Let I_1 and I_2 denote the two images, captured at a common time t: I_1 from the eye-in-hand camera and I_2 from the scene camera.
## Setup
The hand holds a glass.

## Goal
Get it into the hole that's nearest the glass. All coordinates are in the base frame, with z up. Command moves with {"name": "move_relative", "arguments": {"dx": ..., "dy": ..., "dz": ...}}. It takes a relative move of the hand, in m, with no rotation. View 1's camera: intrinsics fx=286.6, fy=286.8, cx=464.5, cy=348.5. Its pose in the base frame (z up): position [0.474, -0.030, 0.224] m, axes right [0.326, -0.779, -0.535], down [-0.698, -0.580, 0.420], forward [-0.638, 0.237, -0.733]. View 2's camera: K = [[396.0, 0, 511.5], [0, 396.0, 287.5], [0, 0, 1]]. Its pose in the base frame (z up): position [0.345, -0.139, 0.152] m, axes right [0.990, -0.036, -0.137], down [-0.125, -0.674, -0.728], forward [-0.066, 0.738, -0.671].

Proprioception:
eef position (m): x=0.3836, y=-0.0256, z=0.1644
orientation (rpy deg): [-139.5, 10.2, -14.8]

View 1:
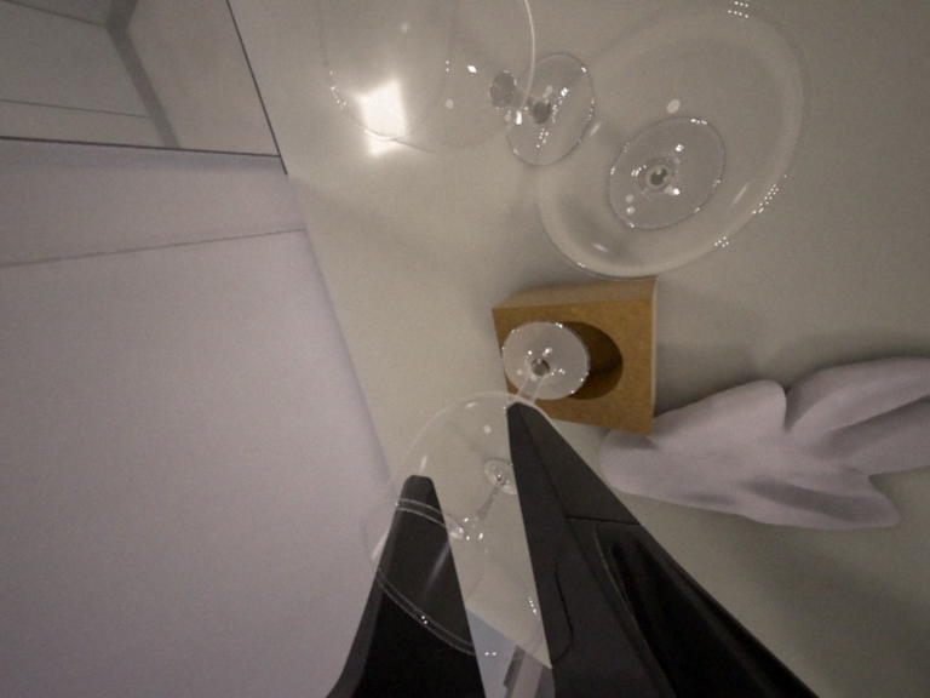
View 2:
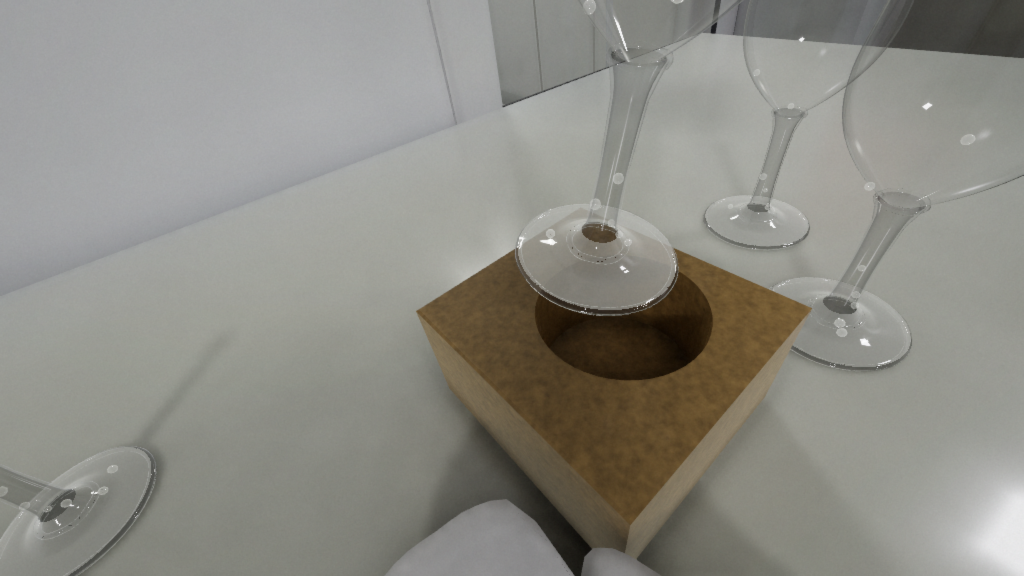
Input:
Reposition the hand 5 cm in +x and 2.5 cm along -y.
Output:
{"name": "move_relative", "arguments": {"dx": 0.0500, "dy": -0.0250, "dz": 0.0000}}
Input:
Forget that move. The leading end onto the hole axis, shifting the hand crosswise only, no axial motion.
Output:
{"name": "move_relative", "arguments": {"dx": 0.0054, "dy": -0.0163, "dz": 0.0000}}
